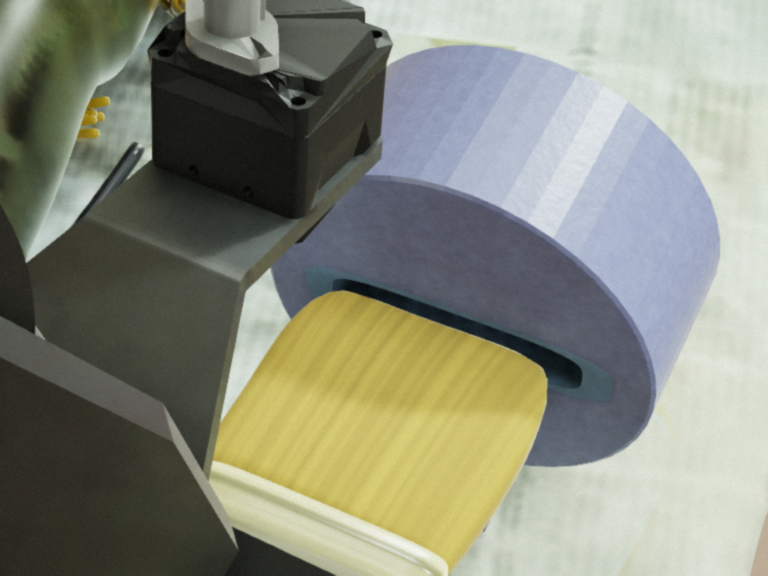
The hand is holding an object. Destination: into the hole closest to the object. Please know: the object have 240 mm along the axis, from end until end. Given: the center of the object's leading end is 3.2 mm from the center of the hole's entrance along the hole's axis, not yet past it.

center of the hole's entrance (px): (454, 332)
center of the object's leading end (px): (444, 327)
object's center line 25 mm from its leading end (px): (394, 402)
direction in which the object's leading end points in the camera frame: [0.44, -0.62, 0.65]
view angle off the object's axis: 50 degrees
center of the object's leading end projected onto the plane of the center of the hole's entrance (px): (450, 316)

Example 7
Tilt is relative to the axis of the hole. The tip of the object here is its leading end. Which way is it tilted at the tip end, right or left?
right

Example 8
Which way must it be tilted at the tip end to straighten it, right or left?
left

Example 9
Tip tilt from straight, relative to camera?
7° away from the camera.

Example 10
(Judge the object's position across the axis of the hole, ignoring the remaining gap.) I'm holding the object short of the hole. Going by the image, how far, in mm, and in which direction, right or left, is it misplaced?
2.6 mm, left

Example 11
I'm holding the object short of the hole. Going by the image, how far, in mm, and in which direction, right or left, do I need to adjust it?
2.6 mm, right

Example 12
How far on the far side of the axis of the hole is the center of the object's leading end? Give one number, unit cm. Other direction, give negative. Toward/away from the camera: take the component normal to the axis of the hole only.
-0.48

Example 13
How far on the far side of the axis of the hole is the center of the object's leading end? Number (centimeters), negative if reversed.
-0.48
